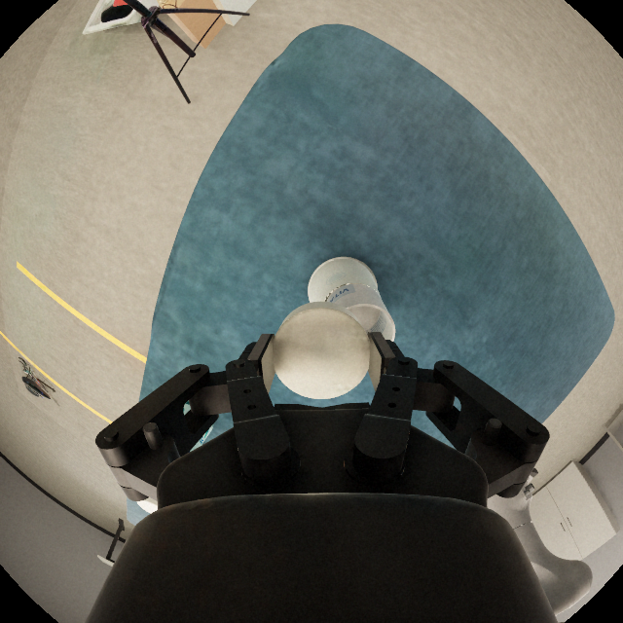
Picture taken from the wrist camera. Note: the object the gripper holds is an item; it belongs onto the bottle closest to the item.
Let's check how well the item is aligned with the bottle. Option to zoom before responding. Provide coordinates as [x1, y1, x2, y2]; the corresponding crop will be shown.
[230, 170, 470, 410]
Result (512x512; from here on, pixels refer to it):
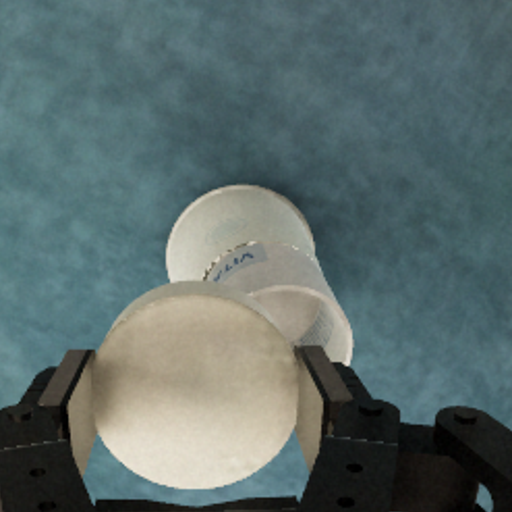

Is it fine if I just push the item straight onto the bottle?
Not yet. Tilt the item's back end 9 deg away from the viewer, pivoting on its leading end. Shift the item 27 mm to the right and 14 mm away from the viewer. Then slide it straight on.

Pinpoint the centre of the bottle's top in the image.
(281, 353)

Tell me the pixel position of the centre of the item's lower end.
(194, 371)

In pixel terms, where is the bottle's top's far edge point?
(290, 413)

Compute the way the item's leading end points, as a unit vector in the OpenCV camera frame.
[0.03, -0.27, 0.96]

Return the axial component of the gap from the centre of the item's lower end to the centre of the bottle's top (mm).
25 mm

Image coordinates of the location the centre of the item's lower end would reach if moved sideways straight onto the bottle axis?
(294, 394)

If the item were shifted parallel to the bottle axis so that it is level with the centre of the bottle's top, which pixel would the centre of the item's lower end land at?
(192, 331)
